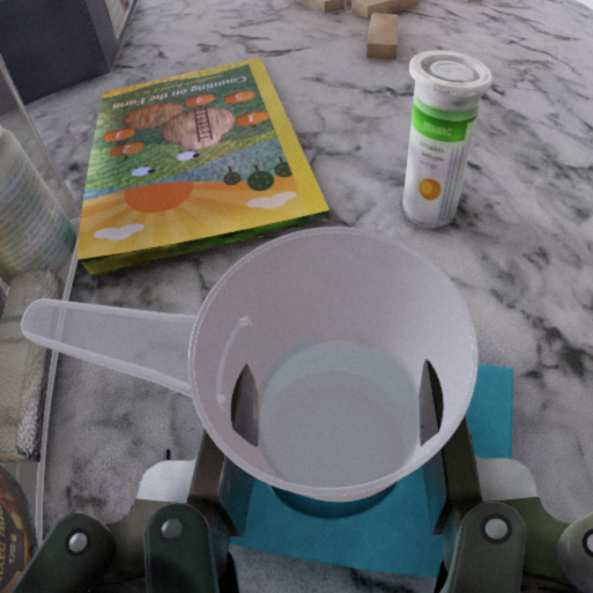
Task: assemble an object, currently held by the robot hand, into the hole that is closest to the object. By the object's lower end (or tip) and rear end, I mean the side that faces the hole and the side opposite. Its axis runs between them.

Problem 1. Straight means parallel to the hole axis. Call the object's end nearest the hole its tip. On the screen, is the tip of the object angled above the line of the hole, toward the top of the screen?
Yes

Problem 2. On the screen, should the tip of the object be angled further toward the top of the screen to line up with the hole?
No

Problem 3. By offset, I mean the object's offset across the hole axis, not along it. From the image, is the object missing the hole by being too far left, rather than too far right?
No
